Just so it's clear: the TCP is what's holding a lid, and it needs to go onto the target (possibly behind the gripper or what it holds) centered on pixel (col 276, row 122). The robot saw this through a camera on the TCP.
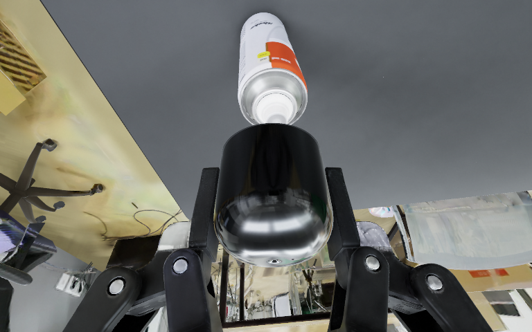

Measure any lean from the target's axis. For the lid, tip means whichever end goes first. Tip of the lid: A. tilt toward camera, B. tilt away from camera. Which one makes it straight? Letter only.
B

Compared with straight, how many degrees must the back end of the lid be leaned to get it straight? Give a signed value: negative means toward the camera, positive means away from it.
-6°

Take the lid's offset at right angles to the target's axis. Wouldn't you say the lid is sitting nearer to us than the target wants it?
Yes

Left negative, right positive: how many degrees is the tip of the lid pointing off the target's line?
4°

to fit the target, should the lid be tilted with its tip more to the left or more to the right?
left

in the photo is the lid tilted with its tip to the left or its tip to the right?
right

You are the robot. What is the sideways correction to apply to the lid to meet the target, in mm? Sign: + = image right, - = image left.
+6.2 mm

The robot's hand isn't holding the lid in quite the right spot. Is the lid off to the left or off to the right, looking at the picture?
It's off to the left.
